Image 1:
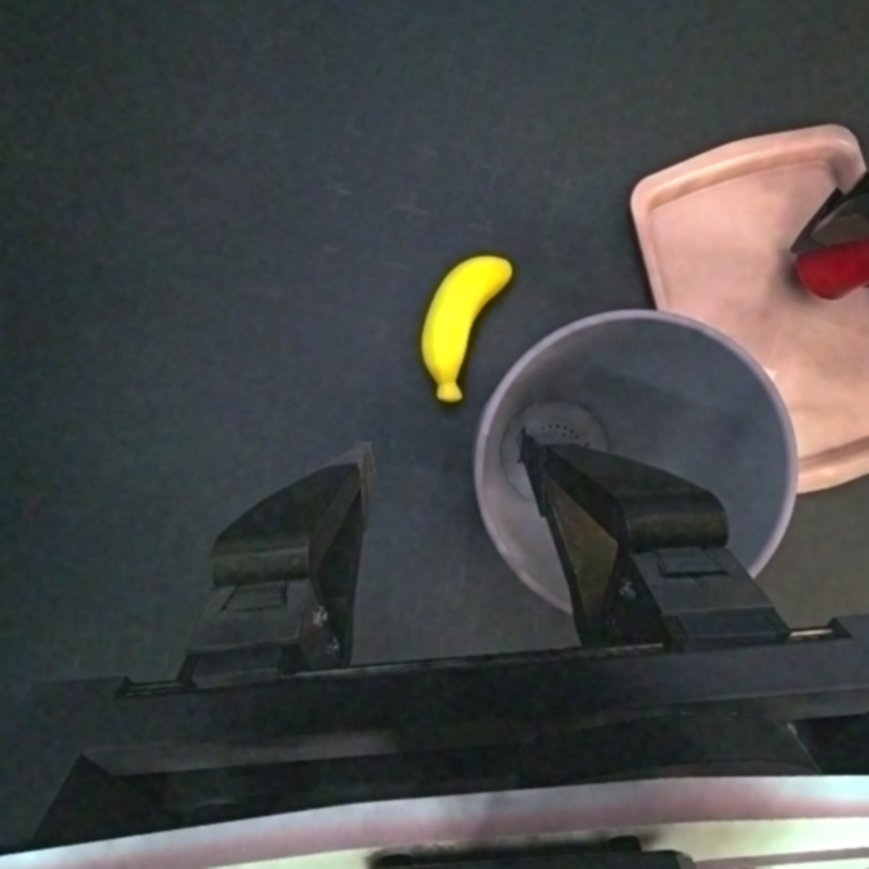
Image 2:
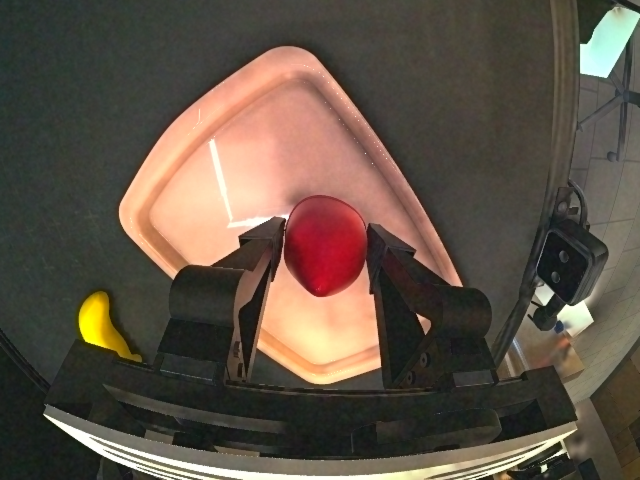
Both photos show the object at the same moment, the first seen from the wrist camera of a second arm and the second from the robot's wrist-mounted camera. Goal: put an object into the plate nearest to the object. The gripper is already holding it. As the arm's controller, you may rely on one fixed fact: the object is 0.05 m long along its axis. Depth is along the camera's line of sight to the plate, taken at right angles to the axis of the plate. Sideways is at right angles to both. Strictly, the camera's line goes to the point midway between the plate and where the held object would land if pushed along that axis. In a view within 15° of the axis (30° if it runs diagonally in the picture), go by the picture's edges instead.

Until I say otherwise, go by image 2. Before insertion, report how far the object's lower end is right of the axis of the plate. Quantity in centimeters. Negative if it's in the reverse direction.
0.66

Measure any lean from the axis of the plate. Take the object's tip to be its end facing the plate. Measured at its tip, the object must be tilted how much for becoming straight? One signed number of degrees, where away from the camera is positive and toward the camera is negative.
-7°

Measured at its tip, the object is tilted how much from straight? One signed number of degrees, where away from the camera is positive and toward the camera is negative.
+7°

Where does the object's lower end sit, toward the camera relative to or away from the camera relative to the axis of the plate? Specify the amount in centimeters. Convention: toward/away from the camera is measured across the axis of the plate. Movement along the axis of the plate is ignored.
toward, 3.07 cm

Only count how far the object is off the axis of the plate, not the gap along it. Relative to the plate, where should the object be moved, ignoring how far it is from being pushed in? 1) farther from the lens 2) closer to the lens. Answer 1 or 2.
1
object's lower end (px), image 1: (824, 267)
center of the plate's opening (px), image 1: (786, 312)
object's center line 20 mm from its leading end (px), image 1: (861, 248)
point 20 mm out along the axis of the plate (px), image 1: (817, 301)
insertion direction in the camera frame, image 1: [0.01, -0.01, 1.00]
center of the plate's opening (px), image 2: (311, 273)
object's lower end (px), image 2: (323, 234)
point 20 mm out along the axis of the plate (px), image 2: (310, 296)
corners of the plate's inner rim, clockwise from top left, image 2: (120, 218), (300, 43), (471, 312), (317, 383)
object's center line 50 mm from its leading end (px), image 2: (327, 289)
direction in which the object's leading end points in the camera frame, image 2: [-0.01, -0.42, 0.91]
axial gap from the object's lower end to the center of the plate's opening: 0.62 cm
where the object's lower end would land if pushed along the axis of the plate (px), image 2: (323, 228)
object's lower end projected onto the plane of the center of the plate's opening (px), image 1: (814, 271)

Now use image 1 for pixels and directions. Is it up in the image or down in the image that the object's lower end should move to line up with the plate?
down
